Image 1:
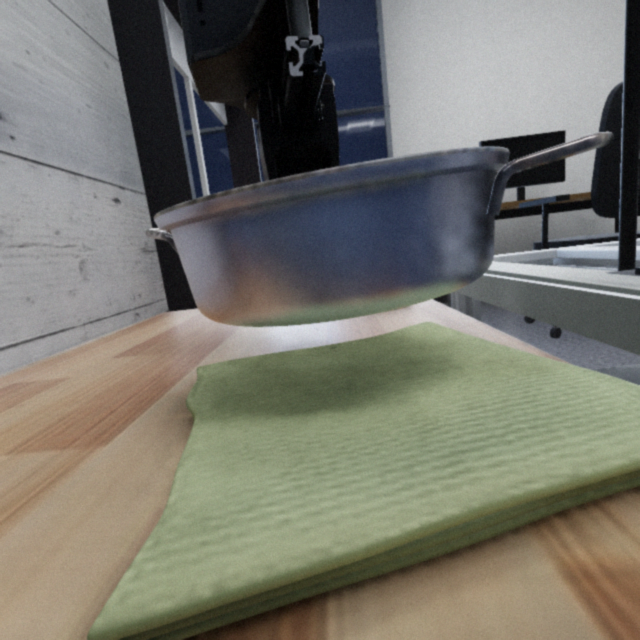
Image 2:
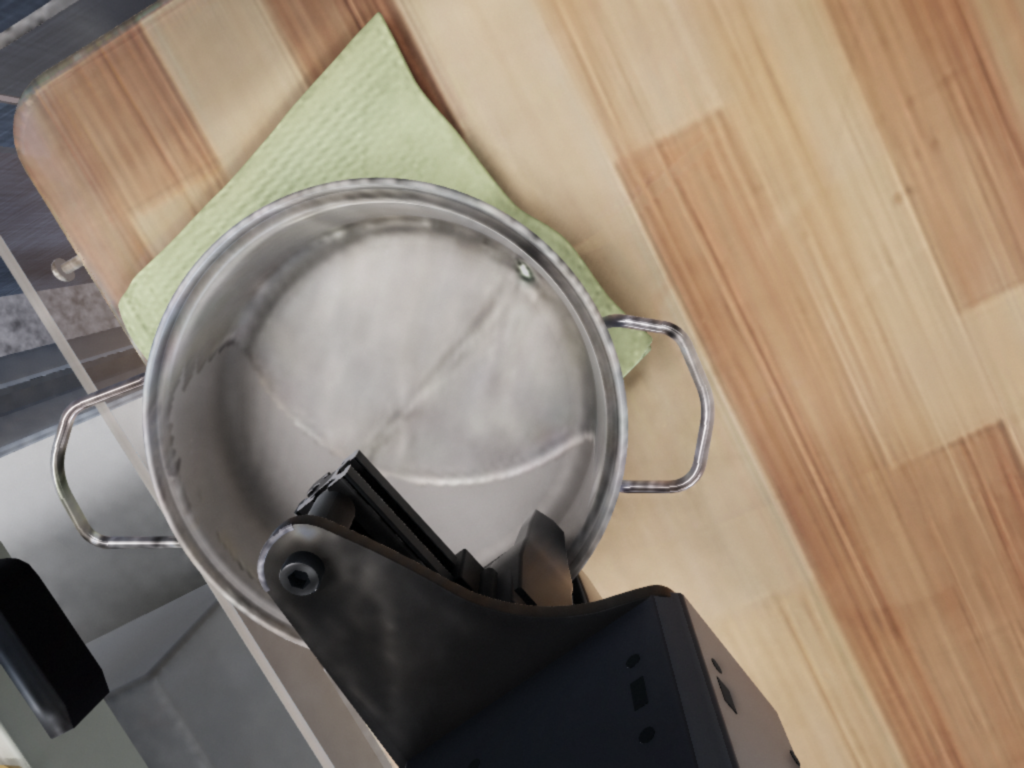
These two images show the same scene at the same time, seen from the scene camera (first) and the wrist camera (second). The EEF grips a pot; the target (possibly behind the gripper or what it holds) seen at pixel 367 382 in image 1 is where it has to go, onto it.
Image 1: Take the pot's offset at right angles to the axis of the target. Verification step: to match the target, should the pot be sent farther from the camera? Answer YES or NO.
NO

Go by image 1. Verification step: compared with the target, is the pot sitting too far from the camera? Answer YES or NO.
YES

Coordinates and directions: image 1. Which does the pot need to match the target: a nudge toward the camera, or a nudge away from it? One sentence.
It needs a nudge toward the camera.

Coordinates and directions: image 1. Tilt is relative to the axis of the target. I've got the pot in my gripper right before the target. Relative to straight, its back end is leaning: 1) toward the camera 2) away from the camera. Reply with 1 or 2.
1

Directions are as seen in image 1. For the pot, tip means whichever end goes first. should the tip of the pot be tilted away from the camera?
no

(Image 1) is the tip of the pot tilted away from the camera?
yes

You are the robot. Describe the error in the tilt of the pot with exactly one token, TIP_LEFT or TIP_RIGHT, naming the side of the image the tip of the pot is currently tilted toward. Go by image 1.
TIP_RIGHT

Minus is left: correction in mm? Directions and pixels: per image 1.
4.6 mm
